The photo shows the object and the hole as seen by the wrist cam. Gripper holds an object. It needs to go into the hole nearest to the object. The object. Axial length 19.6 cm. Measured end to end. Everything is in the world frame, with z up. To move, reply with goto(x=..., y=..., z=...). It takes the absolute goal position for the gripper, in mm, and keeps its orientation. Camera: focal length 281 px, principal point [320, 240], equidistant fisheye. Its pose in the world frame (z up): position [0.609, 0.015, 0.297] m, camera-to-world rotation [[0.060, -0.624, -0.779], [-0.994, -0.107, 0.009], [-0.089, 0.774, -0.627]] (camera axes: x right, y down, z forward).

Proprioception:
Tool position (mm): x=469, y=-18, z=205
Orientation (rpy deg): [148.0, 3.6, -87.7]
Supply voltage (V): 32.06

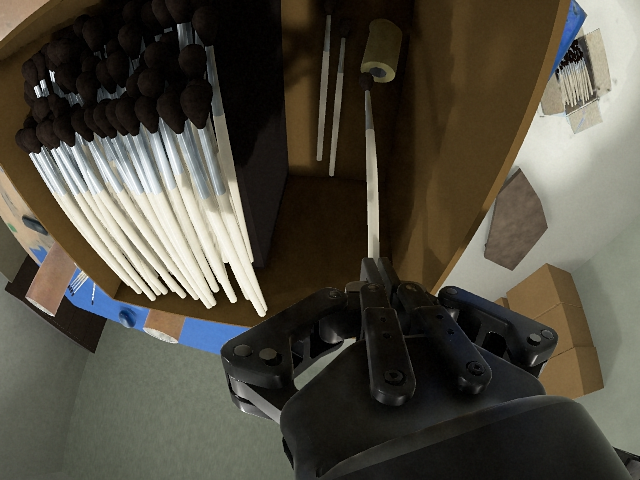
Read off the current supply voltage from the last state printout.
32.06 V
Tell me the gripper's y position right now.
-18
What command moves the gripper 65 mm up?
goto(x=469, y=-18, z=270)
